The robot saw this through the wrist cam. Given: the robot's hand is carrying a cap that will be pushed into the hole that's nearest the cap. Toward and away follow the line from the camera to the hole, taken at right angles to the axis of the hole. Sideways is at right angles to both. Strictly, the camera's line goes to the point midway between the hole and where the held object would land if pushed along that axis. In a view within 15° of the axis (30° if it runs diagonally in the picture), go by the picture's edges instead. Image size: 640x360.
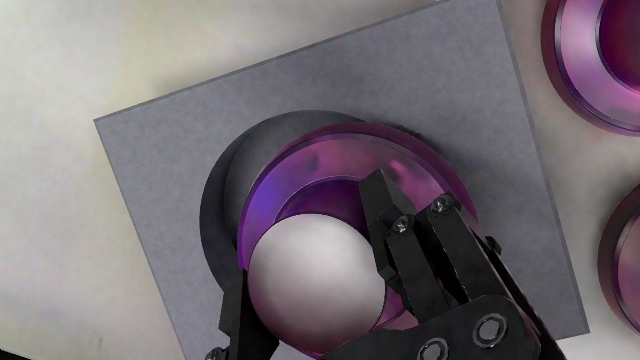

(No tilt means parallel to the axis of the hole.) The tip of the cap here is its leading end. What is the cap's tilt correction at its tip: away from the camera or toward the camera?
The tip needs 3° toward the camera.
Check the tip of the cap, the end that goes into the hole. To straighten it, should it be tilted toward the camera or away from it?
Toward the camera
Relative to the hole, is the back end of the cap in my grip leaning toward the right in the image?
No
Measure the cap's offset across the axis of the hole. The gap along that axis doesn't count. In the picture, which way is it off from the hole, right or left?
right
